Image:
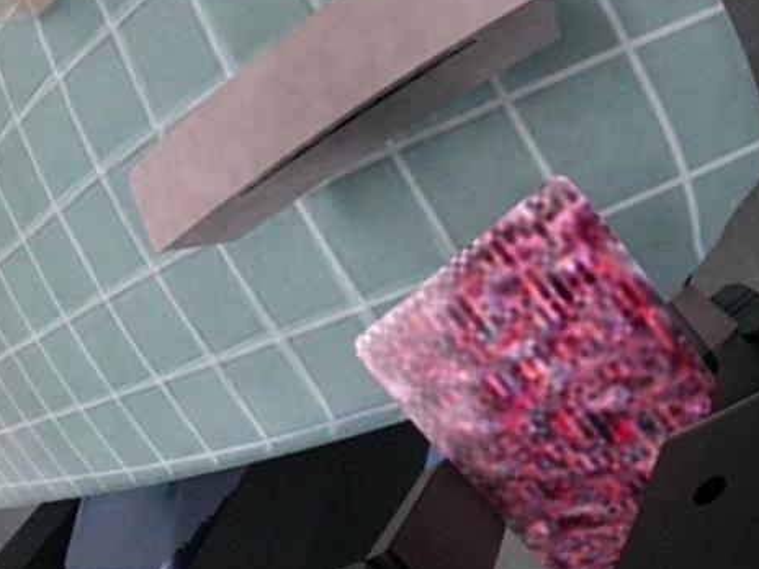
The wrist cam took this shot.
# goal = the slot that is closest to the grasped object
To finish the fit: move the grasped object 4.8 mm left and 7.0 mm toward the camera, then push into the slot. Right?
Not yet. Tilt the grasped object's tail end 12 degrees left, pivoting on its leading end. Then make that move, and push it straight in.
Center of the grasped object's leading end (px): [447, 263]
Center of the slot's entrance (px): [346, 122]
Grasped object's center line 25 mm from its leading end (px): [527, 360]
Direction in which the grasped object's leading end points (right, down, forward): [-0.64, -0.77, 0.06]
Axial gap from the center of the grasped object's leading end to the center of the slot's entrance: 32.5 mm
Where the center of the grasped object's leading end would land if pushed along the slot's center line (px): [373, 121]
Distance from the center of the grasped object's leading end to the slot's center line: 8.5 mm
